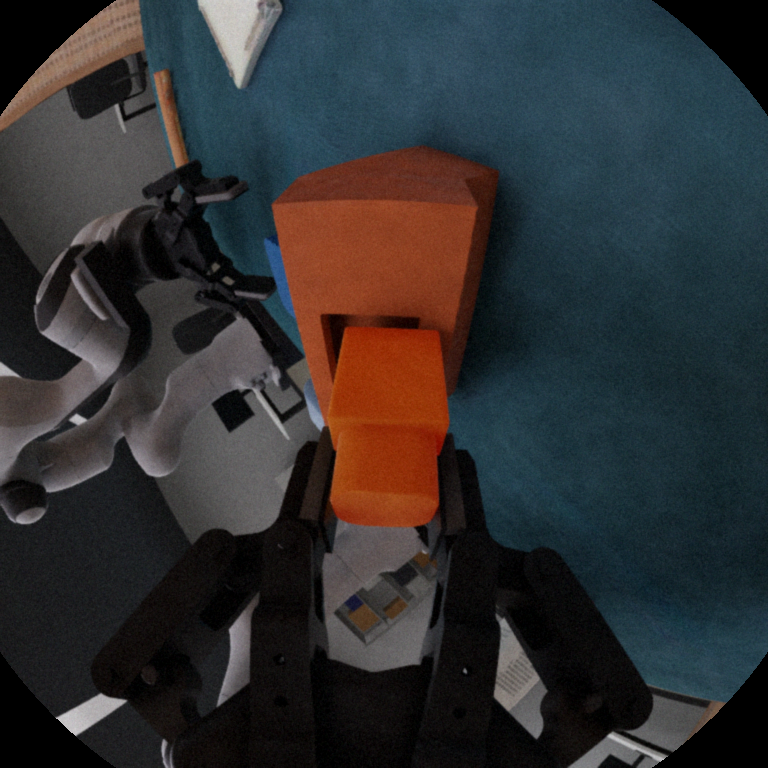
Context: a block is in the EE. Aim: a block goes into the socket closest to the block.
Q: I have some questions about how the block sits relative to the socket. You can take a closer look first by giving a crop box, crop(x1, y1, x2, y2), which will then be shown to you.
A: crop(240, 270, 560, 590)
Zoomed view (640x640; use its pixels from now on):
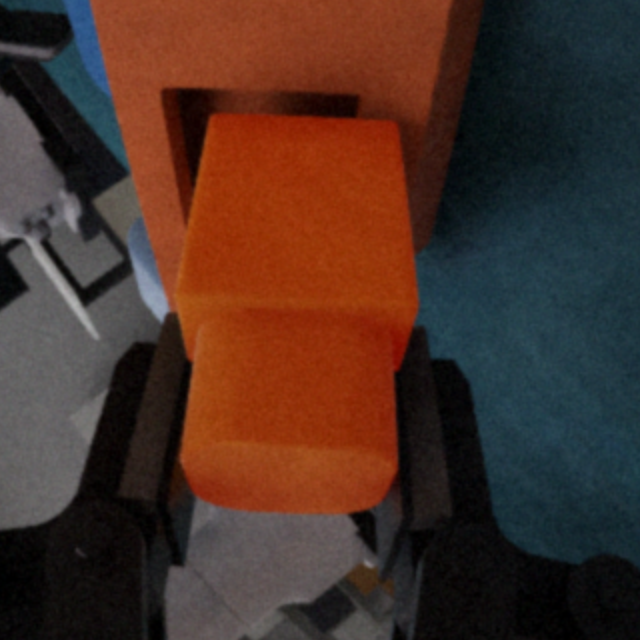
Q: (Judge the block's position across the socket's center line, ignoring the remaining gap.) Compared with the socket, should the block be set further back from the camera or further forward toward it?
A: Further forward
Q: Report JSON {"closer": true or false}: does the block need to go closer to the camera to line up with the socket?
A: {"closer": true}
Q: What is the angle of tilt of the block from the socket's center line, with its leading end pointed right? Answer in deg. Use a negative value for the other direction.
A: -1
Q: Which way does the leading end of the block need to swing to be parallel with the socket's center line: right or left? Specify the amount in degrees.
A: 1° right
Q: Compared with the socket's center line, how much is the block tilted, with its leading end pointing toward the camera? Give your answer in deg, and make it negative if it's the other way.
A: -4
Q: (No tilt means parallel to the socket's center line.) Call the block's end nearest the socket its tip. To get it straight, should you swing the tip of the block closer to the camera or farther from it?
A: closer
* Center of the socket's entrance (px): (264, 213)
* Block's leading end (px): (298, 239)
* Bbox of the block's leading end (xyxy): [209, 111, 399, 327]
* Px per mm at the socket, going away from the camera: 3.0
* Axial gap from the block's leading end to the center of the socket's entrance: 4 mm
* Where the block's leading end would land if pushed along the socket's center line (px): (299, 222)
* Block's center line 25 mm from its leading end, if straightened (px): (291, 349)
